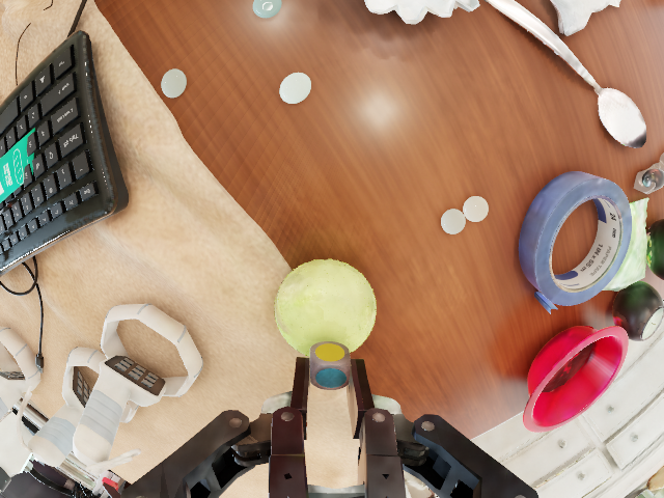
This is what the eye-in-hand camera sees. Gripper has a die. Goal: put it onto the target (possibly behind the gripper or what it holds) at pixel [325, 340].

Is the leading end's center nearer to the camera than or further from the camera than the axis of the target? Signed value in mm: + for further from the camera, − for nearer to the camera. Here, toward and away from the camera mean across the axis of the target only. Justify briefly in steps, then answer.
Leading end at (328, 354), target at (325, 340)
Gap along the axis ≈ 8.0 mm
Pushed straight on, it lands at (328, 344)
Its miss has a component of 4.1 px further from the camera
Scale that way ≈ 1.38 px/mm
Offset = 4.1 / 1.38 = 3.0 mm
Answer: 3.0
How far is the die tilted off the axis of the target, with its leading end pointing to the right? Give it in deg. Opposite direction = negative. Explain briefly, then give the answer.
Leading end at (328, 354)
10 mm back along its center line: (329, 366)
If it were straight, that would be at (328, 366)
The difference has a component of 0.1 px to the right
At about 1.95 px/mm, that's 0.1 / 1.95 = 0.1 mm
Its rear end leans asin(0.1 / 10) = 1° that way, so its leading end points to the left
Answer: -1
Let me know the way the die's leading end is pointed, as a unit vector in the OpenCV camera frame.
[-0.04, -0.37, 0.93]
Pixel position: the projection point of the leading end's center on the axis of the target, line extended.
(326, 349)
